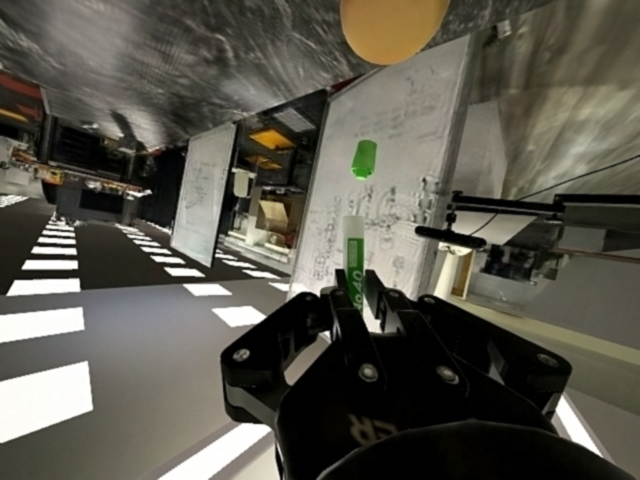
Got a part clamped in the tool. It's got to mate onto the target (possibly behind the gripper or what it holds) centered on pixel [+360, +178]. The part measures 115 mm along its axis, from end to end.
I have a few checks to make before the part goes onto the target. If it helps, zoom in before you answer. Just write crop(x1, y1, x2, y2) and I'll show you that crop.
crop(300, 150, 410, 260)
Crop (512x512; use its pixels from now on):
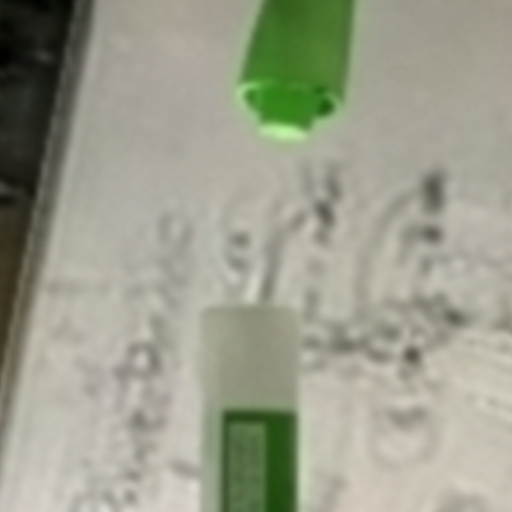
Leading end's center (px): (250, 312)
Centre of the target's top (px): (282, 132)
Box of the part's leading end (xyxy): [200, 302, 303, 320]
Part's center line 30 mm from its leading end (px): (248, 478)
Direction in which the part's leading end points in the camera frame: [0.02, -1.00, 0.06]
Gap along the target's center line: 31.9 mm
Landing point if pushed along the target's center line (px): (286, 137)
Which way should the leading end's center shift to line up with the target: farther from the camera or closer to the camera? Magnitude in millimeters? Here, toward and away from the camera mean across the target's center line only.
Unclear from this view: probably between 6.0 mm closer and 5.0 mm farther. I'd look again from closer, or from another side.
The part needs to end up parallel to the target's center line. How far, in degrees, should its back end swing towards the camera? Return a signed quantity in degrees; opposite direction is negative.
-4
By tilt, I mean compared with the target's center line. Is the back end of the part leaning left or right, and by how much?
Right, 10°
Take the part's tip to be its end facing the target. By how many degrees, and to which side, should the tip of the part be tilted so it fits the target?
10° to the right
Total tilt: 11 degrees
